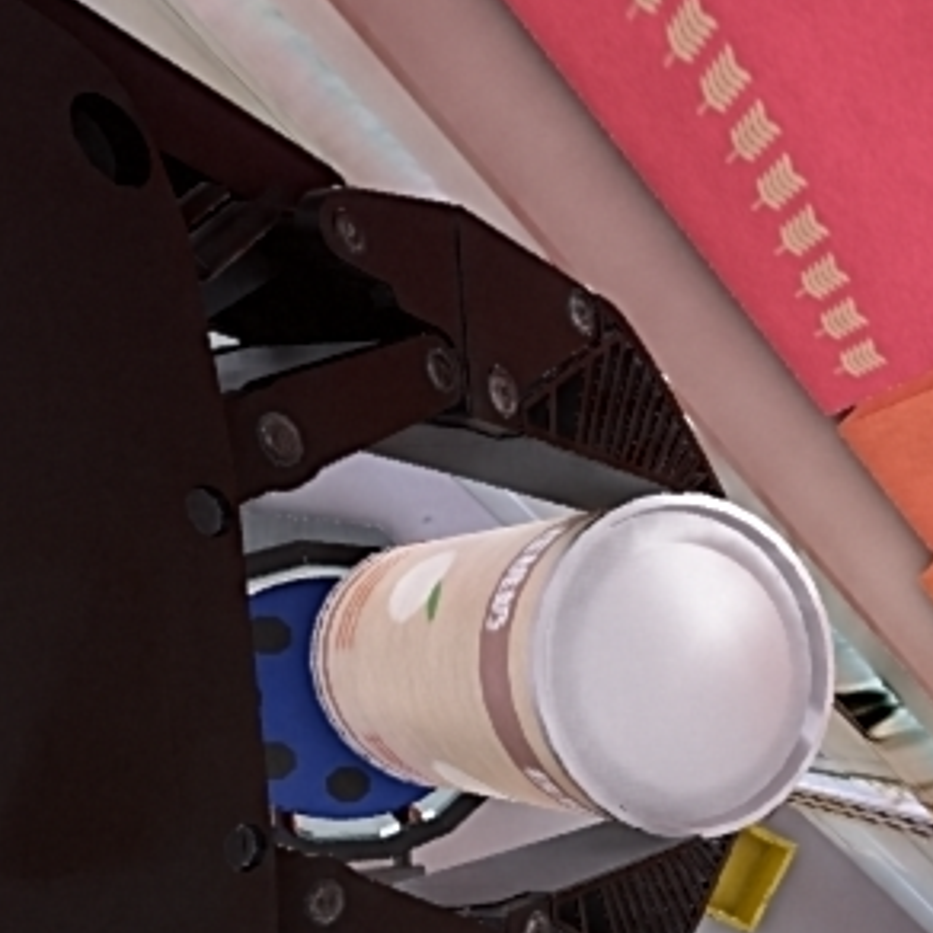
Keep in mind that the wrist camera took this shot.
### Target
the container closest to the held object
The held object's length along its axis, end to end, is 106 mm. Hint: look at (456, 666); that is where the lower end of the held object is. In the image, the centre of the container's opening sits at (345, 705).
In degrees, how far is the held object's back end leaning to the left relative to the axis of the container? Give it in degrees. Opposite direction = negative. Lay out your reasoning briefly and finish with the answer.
Leading end at (456, 666)
50 mm back along its center line: (553, 667)
If it were straight, that would be at (494, 666)
The difference has a component of 60.6 px to the right
At about 5.14 px/mm, that's 60.6 / 5.14 = 11.8 mm
Its back end leans asin(11.8 / 50) = 14° that way, so its leading end points to the left
So: -14
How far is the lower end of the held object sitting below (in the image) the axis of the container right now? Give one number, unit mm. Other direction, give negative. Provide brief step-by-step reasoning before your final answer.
Leading end at (456, 666), container at (345, 705)
Gap along the axis ≈ 8.7 mm
Pushed straight in, it lands at (450, 666)
Its miss has a component of 38.1 px toward the top of the picture
Scale that way ≈ 4.04 px/mm
Offset = 38.1 / 4.04 = 9.4 mm
So: -9.4
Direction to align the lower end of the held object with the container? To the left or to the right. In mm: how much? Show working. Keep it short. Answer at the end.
Leading end at (456, 666), container at (345, 705)
Gap along the axis ≈ 8.7 mm
Pushed straight in, it lands at (450, 666)
Its miss has a component of 107.9 px to the right
Scale that way ≈ 4.69 px/mm
Offset = 107.9 / 4.69 = 23.0 mm
So: left, 23.0 mm
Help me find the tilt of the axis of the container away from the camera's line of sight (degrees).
4 degrees
